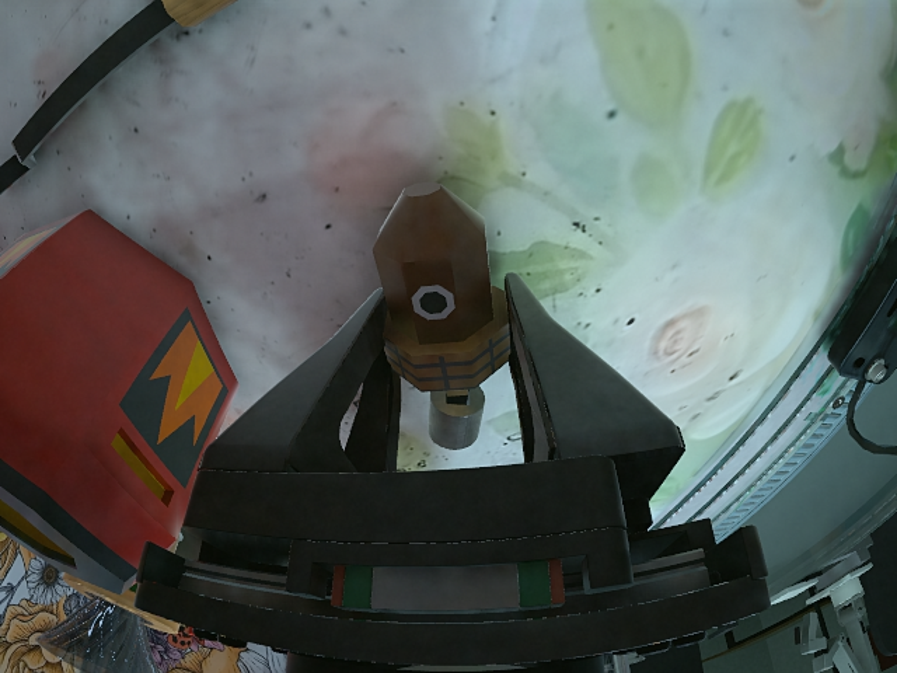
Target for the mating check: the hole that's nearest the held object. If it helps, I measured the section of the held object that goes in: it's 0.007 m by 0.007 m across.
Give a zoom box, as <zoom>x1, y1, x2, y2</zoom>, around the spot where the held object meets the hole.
<zoom>380, 300, 530, 450</zoom>
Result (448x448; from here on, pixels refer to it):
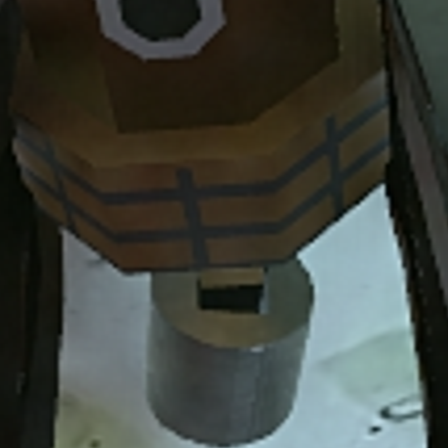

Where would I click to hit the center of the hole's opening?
(233, 286)

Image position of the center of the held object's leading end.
(233, 264)

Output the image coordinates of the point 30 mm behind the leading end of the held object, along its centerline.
(195, 56)

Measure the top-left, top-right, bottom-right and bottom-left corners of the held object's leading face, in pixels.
(204, 243), (264, 239), (264, 285), (201, 289)

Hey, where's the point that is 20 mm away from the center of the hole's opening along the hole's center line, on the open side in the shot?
(250, 151)

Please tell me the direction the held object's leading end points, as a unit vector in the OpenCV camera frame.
[0.14, 0.75, 0.64]

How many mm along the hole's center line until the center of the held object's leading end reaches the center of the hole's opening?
1.5 mm

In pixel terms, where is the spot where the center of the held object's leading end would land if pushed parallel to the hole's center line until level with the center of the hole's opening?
(232, 273)

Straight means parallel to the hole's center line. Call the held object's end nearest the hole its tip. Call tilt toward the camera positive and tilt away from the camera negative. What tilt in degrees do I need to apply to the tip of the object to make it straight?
+3°

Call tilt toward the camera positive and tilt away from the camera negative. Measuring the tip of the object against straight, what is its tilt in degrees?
-3°

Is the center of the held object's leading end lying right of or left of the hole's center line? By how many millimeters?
Left, 0.3 mm

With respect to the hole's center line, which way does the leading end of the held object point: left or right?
Right

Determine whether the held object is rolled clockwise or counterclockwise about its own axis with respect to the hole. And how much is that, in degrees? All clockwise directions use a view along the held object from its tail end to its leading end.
Clockwise, 2°
